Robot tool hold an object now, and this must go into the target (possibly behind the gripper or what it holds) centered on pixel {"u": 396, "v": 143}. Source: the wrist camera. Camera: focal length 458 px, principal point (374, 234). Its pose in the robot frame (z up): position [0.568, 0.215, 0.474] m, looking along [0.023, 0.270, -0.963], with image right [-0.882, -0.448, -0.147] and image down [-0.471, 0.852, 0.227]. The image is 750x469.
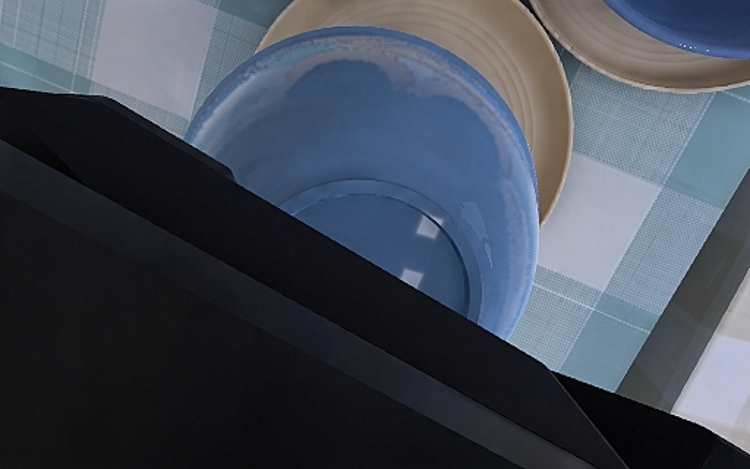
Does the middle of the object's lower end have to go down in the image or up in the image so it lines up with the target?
up
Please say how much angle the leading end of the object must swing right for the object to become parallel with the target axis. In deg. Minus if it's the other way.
+11
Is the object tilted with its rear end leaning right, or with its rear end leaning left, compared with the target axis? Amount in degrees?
right, 11°
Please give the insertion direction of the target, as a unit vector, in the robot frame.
[0.00, 0.00, -1.00]
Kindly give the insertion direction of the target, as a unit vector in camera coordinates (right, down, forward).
[0.15, -0.23, 0.96]
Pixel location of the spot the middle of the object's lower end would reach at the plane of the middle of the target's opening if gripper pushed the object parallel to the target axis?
(377, 200)
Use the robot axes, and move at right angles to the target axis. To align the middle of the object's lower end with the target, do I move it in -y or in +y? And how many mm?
-y, 36 mm
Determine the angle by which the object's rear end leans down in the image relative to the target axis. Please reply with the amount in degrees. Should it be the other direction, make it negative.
+3
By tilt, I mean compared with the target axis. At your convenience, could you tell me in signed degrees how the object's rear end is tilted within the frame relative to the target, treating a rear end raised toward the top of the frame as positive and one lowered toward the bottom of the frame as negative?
-3°
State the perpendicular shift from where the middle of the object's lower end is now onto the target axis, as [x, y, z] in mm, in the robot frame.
[6.0, -35.8, 0.0]
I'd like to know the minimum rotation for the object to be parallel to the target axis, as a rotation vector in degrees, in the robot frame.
[-2, 11, 0]
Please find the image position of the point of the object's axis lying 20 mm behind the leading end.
(357, 235)
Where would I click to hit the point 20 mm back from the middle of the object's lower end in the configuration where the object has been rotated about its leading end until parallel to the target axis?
(349, 232)
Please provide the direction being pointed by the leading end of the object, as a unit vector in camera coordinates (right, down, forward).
[-0.04, -0.28, 0.96]
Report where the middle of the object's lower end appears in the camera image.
(357, 223)
